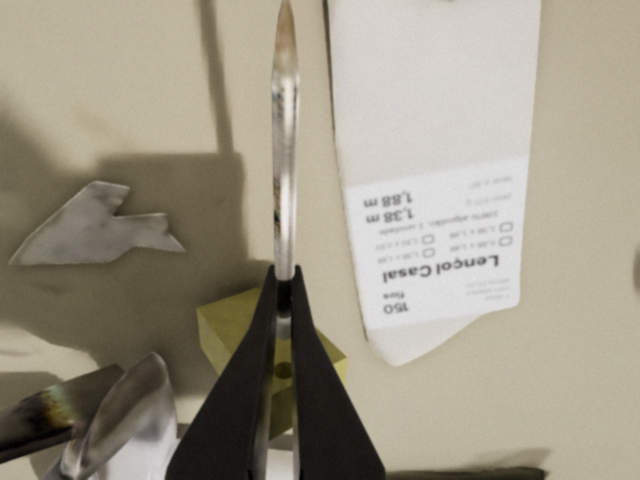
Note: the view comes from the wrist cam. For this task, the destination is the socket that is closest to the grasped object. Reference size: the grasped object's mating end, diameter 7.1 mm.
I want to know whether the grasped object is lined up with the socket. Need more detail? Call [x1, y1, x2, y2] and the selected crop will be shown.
[190, 260, 340, 410]
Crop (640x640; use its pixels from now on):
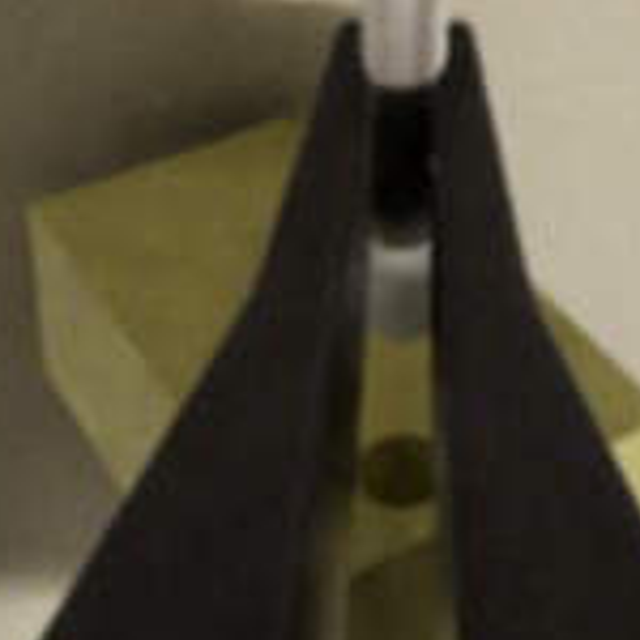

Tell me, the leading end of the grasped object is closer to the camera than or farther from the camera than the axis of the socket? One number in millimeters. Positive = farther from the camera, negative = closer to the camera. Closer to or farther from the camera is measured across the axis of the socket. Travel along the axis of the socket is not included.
-0.6

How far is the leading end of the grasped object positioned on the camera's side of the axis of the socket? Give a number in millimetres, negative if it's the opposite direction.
0.6

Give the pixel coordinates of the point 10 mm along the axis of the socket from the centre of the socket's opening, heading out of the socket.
(404, 398)

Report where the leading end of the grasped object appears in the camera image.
(402, 312)

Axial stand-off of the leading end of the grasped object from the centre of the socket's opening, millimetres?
21.9 mm

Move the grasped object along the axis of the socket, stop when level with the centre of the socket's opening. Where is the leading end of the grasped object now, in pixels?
(399, 475)

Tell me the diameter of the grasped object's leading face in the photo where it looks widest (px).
74

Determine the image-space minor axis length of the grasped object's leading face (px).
60

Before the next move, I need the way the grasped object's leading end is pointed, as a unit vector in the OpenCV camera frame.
[-0.06, 0.74, 0.67]

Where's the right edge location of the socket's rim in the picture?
(453, 470)

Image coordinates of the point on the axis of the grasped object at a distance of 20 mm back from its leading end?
(402, 180)

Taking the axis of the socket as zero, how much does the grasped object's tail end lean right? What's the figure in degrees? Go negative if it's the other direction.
0

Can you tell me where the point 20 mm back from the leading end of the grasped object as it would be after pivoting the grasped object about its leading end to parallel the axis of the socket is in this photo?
(405, 146)

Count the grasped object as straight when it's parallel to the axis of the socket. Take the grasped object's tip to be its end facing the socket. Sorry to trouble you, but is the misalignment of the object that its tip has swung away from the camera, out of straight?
Yes

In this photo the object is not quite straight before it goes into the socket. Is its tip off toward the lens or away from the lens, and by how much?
Away from the lens, 13°

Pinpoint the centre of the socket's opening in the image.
(403, 470)
